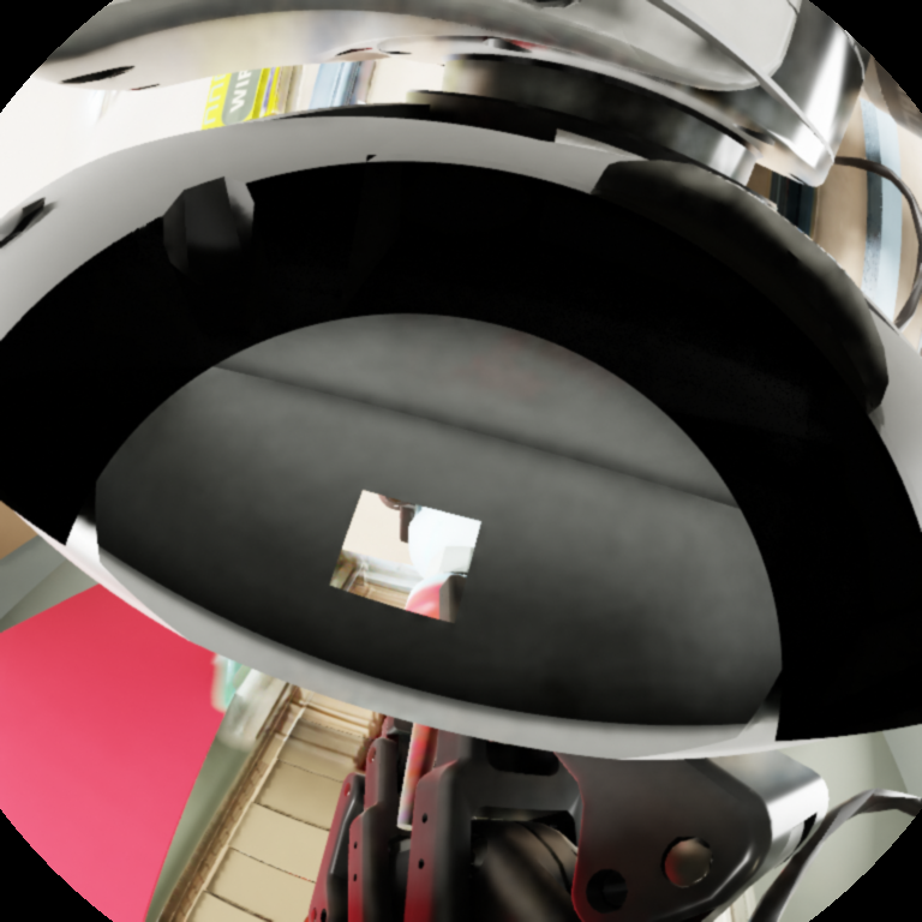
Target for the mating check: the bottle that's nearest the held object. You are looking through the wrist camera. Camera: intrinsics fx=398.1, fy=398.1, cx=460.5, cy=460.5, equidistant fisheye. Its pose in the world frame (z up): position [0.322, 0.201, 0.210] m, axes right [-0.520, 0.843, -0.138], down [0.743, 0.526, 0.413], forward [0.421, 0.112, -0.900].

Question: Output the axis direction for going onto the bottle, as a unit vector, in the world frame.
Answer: [0.00, 0.00, -1.00]
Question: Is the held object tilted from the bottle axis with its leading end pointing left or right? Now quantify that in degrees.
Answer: Left, 1.7°
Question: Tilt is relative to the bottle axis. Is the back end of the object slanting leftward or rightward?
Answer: It slants rightward.
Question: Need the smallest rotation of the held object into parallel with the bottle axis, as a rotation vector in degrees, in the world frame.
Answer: [-1, 7, 0]
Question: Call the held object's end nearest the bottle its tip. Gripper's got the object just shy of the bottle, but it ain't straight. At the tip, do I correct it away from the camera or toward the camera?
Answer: Toward
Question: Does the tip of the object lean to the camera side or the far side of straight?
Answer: It leans to the far side, by 7.4°.
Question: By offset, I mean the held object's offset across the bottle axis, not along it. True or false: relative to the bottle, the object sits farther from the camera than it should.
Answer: False
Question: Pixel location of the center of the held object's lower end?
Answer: [450, 608]
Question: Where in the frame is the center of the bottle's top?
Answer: [455, 596]
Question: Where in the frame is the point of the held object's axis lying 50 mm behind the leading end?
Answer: [428, 724]
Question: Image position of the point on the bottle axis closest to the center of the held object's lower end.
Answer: [451, 612]
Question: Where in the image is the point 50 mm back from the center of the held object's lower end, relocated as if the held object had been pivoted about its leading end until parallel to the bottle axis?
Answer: [420, 733]
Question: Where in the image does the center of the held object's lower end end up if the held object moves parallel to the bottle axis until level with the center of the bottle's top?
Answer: [454, 591]
